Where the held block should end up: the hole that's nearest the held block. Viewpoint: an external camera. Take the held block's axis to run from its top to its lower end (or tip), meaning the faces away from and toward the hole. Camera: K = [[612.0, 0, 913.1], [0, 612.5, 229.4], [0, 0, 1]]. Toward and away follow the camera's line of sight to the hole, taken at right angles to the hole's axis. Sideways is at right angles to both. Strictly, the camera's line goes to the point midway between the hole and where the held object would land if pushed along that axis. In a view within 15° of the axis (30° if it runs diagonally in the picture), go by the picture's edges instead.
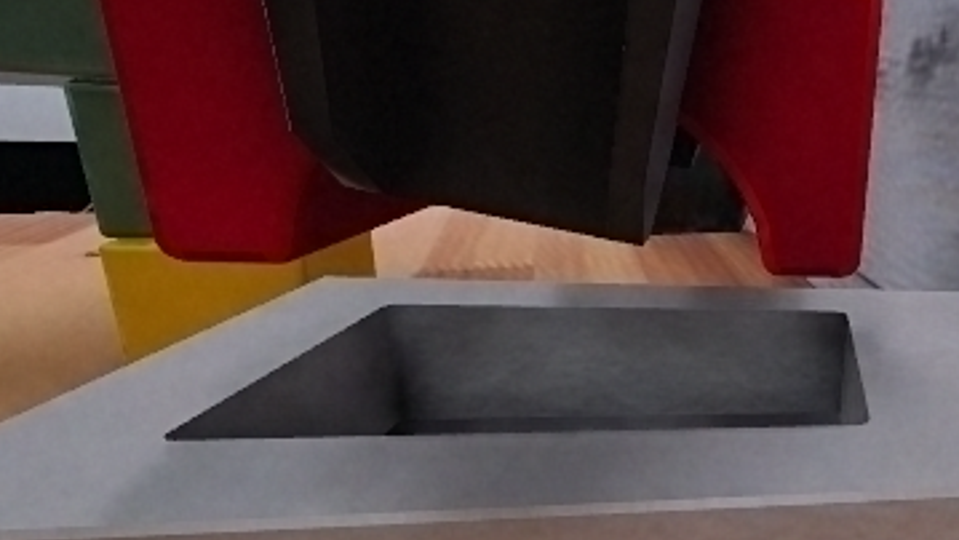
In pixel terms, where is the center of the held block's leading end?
(593, 234)
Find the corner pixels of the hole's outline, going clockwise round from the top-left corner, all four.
(153, 441), (386, 303), (846, 311), (872, 425)
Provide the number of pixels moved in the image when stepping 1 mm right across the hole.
9.6
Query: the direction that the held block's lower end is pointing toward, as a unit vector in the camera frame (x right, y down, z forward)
[-0.10, 0.97, 0.23]
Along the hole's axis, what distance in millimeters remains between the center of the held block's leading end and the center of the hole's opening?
14 mm
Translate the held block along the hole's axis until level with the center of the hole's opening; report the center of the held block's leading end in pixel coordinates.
(596, 346)
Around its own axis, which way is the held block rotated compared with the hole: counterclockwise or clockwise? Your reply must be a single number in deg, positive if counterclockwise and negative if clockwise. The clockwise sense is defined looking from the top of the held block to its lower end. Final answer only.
1
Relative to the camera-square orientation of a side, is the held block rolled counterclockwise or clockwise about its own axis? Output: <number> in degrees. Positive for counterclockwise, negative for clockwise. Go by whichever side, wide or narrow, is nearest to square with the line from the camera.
-15
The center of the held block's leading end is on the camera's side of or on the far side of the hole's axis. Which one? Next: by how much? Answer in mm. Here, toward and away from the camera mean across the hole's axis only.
Far side, 3 mm
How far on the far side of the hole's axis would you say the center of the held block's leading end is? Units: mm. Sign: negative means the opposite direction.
3
